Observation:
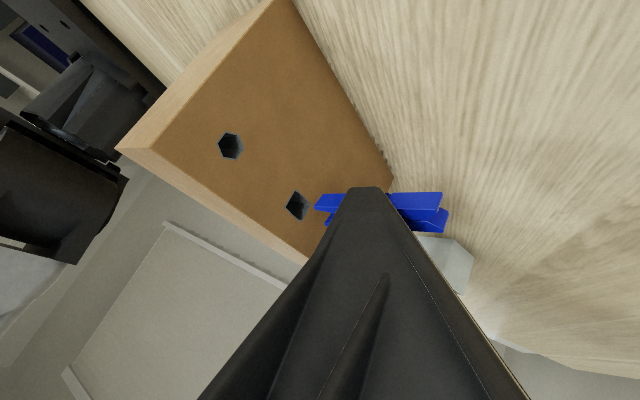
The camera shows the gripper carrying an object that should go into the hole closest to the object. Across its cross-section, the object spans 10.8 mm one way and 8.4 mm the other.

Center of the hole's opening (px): (298, 206)
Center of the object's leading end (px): (323, 210)
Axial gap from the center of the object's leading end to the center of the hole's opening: 17.8 mm

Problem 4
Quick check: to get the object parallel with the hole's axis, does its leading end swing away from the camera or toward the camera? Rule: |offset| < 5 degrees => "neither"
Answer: neither

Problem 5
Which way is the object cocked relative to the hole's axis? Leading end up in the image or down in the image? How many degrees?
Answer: Down, 8.0 degrees

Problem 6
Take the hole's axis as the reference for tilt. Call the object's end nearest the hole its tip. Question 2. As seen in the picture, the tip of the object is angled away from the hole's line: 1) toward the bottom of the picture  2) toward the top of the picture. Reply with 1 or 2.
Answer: 1

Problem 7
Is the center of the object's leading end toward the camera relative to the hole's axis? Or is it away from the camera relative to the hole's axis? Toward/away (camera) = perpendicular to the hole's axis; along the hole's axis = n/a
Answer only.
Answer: Toward

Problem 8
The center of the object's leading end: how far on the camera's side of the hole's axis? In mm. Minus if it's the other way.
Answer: 2.6

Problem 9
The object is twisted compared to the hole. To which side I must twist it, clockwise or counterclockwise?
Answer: Counterclockwise
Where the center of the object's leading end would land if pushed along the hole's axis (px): (294, 203)

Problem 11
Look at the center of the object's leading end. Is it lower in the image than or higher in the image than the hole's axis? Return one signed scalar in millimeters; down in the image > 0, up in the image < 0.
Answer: -0.6
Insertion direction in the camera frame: [-0.72, -0.13, 0.68]
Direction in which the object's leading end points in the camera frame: [-0.75, 0.01, 0.67]
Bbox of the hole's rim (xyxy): [284, 189, 310, 221]
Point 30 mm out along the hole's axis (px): (352, 217)

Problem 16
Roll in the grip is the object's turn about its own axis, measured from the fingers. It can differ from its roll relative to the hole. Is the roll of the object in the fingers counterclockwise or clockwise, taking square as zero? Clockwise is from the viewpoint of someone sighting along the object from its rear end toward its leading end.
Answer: Clockwise
